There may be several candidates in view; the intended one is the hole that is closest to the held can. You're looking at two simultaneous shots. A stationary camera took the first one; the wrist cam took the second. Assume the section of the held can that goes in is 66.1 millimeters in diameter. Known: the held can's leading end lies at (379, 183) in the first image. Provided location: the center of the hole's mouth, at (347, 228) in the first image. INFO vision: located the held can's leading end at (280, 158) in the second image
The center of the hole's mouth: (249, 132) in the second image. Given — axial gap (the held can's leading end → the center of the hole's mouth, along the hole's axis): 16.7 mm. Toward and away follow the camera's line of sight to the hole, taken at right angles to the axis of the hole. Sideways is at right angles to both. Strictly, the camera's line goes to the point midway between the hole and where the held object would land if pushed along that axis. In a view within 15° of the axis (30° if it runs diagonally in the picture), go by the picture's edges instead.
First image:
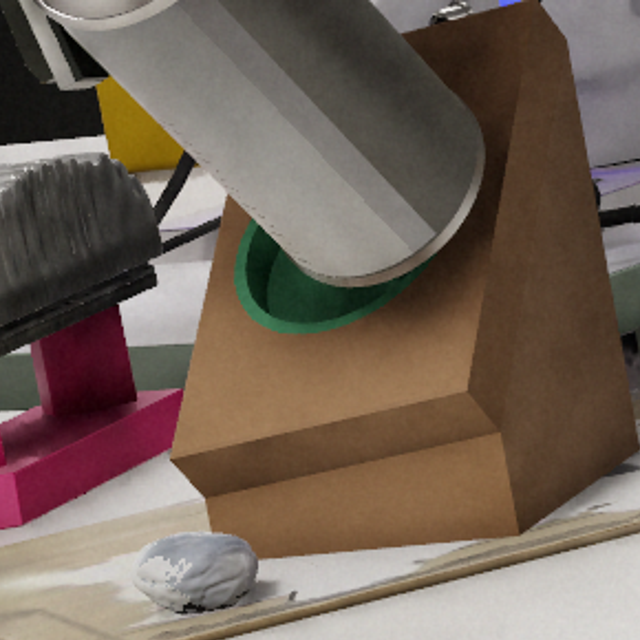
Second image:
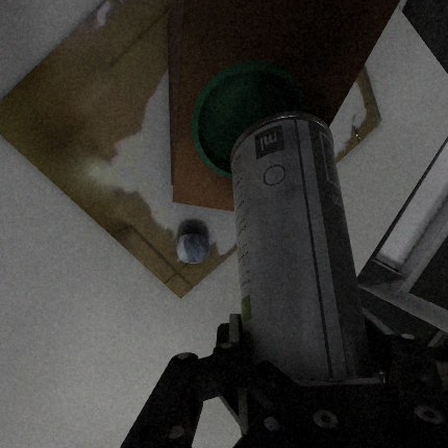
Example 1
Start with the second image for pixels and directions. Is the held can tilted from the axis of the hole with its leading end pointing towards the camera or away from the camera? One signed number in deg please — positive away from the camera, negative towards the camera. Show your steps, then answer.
Leading end at (280, 158)
50 mm back along its center line: (288, 227)
If it were straight, that would be at (290, 217)
The difference has a component of 9.9 px away from the camera
At about 1.12 px/mm, that's 9.9 / 1.12 = 8.8 mm
Its rear end leans asin(8.8 / 50) = 10° that way, so its leading end points towards the camera
Answer: -10
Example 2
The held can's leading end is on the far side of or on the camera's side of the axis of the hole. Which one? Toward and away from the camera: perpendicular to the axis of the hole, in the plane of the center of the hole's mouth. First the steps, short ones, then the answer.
The second image: leading end at (280, 158), hole at (249, 132)
The first image: leading end at (379, 183), hole at (347, 228)
Let g be the gap along the axis, d the offset away from the second image's camera, and s the offset to the right in the second image
s ≈ 17.4 mm
In the second image it looks 18.0 mm out along the axis: 0.54 g + 0.84 d - 0.06 s = 18.0
In the first image it looks 4.0 mm out along the axis: 0.78 g - 0.62 d - 0.1 s = 4.0
Solving: g = 16.8 mm, d = 11.9 mm
Answer: Far side
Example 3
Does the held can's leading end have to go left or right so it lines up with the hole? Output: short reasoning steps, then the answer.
Leading end at (280, 158), hole at (249, 132)
Gap along the axis ≈ 16.7 mm
Pushed straight in, it lands at (277, 142)
Its miss has a component of 26.5 px right
Scale that way ≈ 1.53 px/mm
Offset = 26.5 / 1.53 = 17.3 mm
Answer: Left
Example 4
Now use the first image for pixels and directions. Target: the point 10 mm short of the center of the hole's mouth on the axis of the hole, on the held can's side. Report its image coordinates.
(329, 207)
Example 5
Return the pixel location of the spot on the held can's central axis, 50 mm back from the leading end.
(296, 95)
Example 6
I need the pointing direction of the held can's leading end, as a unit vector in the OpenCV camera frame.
[0.47, 0.43, 0.77]
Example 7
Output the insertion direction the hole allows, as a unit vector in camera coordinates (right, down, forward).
[0.50, 0.57, 0.66]
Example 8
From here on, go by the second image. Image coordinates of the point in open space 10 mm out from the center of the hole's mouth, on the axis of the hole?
(250, 142)
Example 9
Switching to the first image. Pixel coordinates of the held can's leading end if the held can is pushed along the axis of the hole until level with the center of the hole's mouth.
(408, 219)
